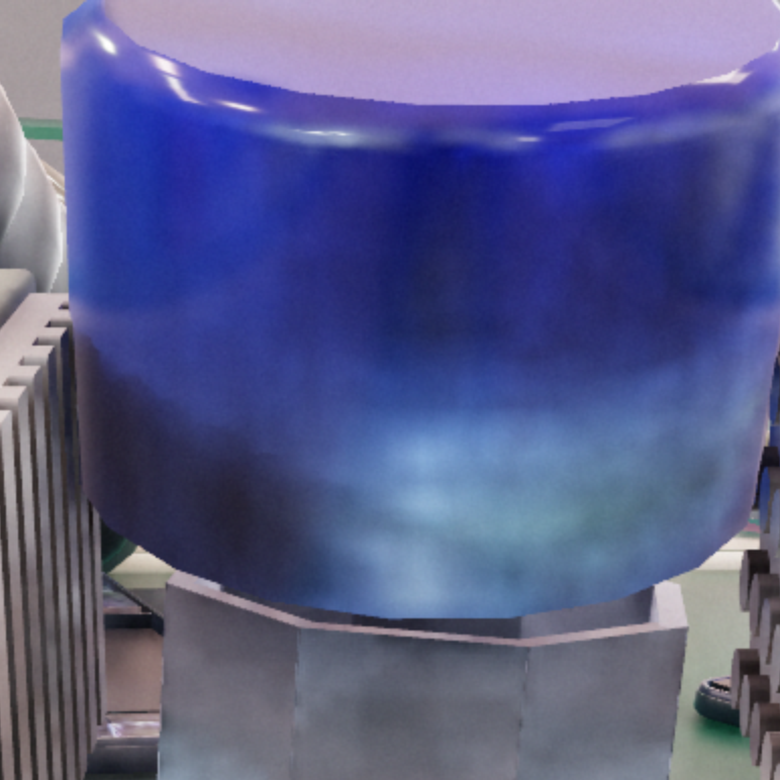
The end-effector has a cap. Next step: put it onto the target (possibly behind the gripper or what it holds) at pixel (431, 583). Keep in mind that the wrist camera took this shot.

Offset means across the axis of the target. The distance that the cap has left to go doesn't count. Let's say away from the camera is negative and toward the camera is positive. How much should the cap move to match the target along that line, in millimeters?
-4.9 mm

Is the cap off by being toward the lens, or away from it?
Toward the lens, 4.9 mm.

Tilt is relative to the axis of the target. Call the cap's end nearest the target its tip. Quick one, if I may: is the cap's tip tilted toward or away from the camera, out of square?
Away

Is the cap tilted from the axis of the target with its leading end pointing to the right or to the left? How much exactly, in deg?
1° right

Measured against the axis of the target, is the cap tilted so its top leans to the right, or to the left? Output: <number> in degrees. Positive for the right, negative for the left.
-1
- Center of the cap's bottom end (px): (414, 457)
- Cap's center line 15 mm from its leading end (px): (432, 153)
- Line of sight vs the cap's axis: 66°
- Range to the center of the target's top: 12.7 cm
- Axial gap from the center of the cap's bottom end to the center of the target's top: 7.2 mm
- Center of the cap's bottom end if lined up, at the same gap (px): (443, 445)
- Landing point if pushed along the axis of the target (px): (402, 600)
